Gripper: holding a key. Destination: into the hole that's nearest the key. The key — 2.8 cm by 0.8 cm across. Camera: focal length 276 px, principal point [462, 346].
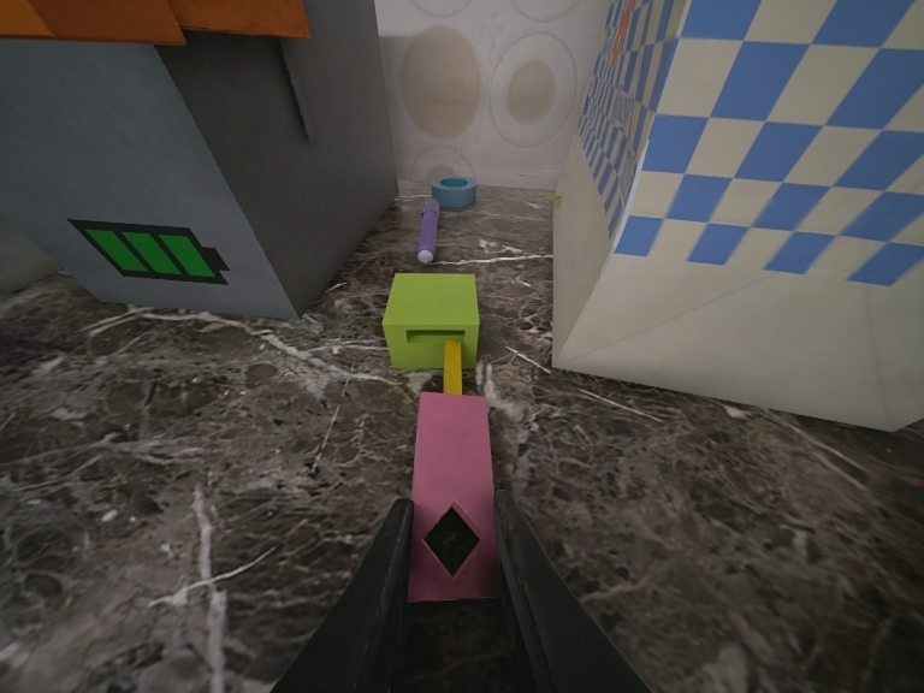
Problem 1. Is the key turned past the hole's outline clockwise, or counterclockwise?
clockwise

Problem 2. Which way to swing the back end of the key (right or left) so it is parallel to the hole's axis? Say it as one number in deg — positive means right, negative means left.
0

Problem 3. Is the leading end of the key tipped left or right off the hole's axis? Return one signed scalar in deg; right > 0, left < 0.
0

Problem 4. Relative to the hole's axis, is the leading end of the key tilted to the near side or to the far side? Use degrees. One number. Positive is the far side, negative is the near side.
-6

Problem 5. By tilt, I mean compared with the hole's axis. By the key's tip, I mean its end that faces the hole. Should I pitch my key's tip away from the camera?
Yes.

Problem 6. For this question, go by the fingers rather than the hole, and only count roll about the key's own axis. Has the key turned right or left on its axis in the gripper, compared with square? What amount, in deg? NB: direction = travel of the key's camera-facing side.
right, 12°

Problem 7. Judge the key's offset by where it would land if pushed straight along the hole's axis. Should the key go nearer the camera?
Yes
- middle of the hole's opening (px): [436, 336]
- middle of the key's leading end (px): [452, 341]
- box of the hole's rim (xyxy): [405, 330, 465, 342]
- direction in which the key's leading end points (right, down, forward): [-0.02, -0.80, 0.61]
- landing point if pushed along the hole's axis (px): [452, 340]
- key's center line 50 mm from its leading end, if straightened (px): [452, 436]
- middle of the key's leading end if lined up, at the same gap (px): [436, 337]
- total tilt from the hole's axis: 6°
